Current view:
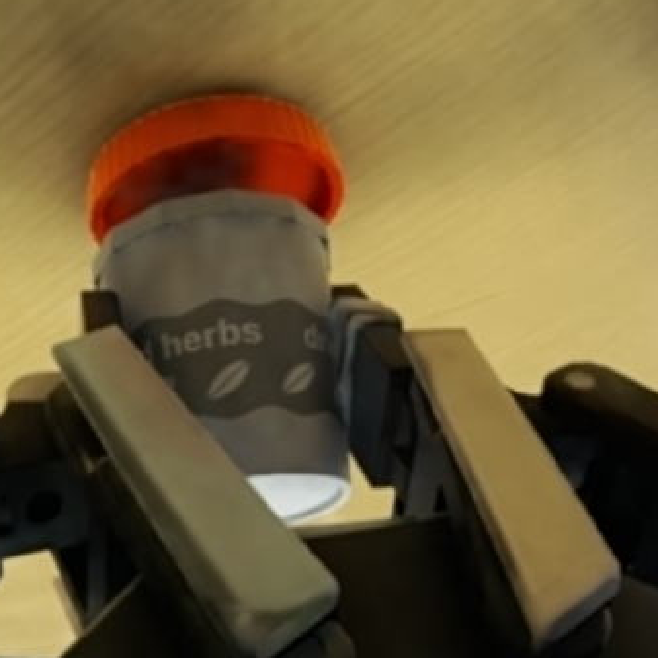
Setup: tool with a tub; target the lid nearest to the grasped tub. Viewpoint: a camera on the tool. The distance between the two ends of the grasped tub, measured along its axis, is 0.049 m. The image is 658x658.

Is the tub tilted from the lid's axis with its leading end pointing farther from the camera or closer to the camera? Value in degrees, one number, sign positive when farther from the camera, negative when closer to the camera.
0
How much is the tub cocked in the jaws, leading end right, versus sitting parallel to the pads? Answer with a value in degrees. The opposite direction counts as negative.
-1
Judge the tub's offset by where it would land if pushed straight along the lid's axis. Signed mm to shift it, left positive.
-3 mm
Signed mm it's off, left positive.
3 mm
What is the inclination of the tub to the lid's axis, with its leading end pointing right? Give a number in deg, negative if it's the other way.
1
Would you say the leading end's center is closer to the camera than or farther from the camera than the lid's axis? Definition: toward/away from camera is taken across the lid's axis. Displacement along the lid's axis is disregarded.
Closer
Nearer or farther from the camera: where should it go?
farther
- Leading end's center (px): [211, 258]
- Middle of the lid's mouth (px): [218, 214]
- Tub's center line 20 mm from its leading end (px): [224, 353]
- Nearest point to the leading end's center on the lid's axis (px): [227, 263]
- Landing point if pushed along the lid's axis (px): [203, 208]
